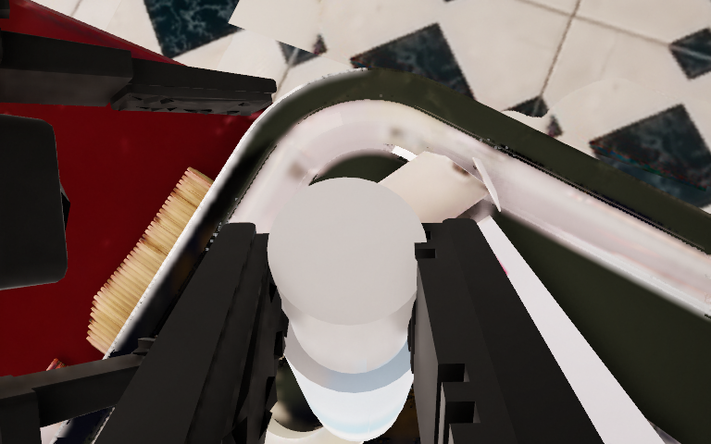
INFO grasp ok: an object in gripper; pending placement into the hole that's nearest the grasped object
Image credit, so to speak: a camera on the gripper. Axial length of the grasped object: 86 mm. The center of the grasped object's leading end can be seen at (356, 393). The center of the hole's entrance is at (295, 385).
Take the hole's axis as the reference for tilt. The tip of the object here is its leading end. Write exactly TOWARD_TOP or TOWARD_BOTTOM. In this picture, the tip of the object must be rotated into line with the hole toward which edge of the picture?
TOWARD_TOP
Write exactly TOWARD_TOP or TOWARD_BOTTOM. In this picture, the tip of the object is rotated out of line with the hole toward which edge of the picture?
TOWARD_BOTTOM
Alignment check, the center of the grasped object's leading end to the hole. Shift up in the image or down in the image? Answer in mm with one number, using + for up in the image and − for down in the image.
1
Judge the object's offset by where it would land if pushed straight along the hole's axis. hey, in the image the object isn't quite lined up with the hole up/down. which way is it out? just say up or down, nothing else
down
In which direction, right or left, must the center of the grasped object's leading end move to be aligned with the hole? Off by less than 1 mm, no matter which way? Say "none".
left
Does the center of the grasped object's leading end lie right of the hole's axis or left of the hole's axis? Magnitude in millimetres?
right, 19 mm
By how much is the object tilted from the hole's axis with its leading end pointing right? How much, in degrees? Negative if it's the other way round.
-4
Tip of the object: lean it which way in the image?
Right
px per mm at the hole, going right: 3.6
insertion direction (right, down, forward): [0.08, 0.22, 0.97]
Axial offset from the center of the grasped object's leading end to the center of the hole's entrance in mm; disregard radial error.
Unclear when looking along the axis: probably 11 to 29 mm. A look from the side would help.
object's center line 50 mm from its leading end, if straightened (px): (330, 411)
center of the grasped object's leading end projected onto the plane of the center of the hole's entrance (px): (364, 388)
